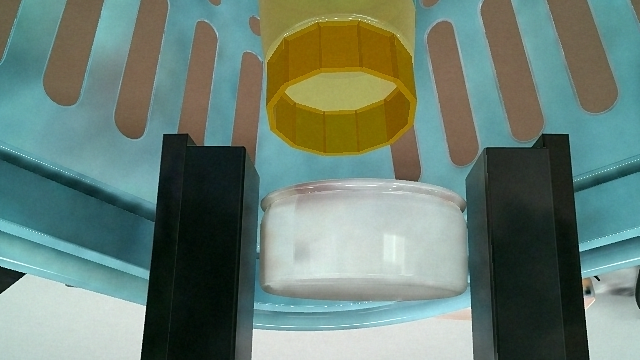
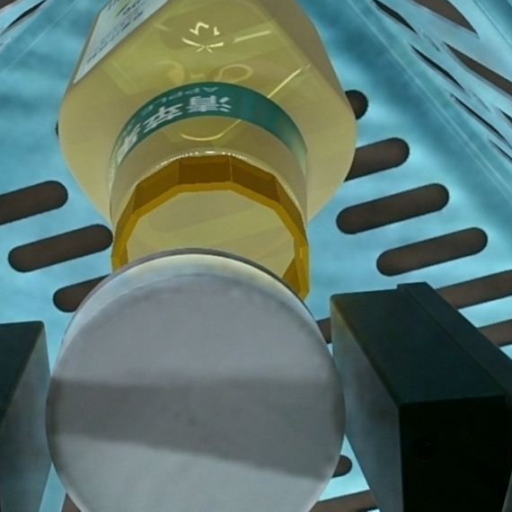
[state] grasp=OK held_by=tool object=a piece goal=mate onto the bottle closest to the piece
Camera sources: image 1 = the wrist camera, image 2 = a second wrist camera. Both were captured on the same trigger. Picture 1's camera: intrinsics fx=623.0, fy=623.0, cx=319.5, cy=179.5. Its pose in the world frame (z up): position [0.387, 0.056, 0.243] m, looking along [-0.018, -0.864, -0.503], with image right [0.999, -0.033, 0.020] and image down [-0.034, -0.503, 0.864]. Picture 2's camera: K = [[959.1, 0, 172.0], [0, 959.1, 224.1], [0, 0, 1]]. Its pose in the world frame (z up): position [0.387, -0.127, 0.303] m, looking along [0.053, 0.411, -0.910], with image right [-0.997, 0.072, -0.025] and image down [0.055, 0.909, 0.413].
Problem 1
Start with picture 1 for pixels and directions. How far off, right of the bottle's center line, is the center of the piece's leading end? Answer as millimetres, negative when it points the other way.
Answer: 3.3
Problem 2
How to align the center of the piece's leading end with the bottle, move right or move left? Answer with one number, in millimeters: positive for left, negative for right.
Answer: 3.3
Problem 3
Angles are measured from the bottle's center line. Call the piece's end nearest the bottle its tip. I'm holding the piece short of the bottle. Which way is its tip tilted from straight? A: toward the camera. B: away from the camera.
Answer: A
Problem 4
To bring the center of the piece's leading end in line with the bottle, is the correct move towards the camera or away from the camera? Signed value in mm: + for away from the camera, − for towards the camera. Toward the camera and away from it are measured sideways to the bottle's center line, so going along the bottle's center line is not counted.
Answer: 4.3
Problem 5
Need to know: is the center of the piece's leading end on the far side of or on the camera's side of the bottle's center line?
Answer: camera's side
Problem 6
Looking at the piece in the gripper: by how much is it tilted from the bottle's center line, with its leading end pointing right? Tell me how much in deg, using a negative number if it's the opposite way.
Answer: 3
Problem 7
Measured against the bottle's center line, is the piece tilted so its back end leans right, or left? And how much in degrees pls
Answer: 3° left
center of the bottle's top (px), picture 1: [341, 116]
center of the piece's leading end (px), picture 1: [362, 204]
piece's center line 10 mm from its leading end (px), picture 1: [362, 256]
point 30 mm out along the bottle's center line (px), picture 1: [347, 241]
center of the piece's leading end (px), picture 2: [192, 380]
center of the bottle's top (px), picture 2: [210, 273]
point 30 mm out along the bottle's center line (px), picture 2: [212, 375]
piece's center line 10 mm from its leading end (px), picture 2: [194, 405]
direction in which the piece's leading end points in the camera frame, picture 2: [0.00, -0.16, 0.99]
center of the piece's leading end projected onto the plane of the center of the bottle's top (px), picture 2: [193, 298]
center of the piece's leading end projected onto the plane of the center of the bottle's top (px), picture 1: [356, 103]
